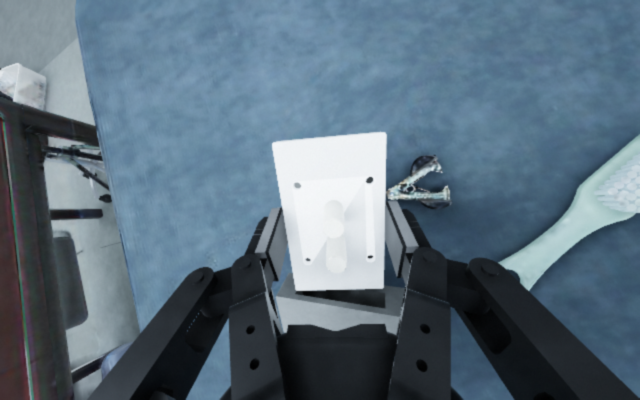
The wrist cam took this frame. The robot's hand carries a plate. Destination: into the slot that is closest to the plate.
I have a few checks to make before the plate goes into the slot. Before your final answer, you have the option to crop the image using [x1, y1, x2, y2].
[200, 80, 450, 330]
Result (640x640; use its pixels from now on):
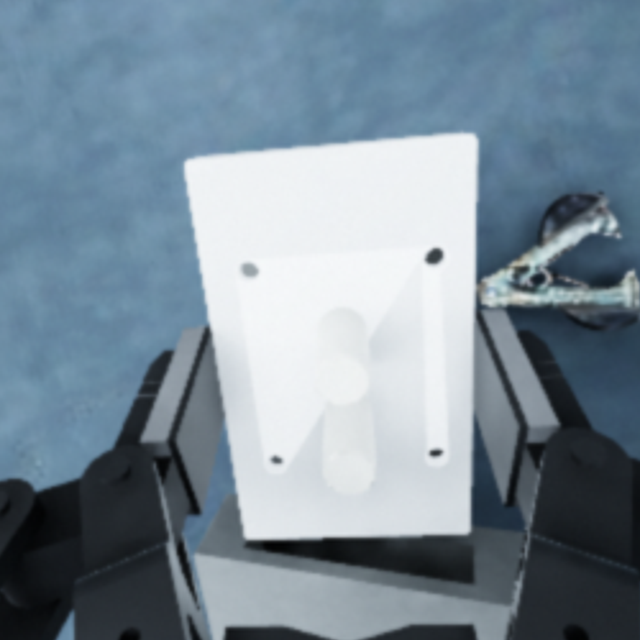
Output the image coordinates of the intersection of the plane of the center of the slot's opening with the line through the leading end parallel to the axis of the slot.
[356, 535]
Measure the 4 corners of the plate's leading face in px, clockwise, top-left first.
[251, 513], [462, 507], [471, 535], [244, 540]
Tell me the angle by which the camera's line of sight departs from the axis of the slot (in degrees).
42
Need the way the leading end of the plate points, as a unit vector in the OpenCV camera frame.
[0.09, 0.94, 0.33]
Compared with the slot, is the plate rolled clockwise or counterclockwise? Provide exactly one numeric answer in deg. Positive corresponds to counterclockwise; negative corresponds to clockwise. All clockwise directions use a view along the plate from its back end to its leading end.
12
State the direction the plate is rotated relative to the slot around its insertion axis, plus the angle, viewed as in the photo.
counterclockwise, 12°
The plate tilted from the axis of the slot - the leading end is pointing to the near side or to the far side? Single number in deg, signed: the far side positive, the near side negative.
-4
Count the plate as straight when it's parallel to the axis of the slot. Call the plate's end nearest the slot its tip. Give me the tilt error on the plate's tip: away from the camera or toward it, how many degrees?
Toward the camera, 4°
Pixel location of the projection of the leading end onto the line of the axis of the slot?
[355, 535]
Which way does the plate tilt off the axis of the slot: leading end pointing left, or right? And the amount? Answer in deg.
0 degrees
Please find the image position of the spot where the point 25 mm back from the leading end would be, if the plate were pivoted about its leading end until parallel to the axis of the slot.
[350, 449]
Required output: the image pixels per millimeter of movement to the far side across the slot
3.1
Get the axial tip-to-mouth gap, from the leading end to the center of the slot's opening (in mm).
4
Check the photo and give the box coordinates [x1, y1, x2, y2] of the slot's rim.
[242, 515, 476, 585]
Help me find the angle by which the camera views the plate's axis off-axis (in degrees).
48
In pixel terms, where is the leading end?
[355, 523]
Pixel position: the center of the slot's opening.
[356, 547]
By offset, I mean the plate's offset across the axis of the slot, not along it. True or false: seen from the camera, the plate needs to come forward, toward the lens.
True
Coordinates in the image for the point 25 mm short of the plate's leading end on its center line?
[349, 445]
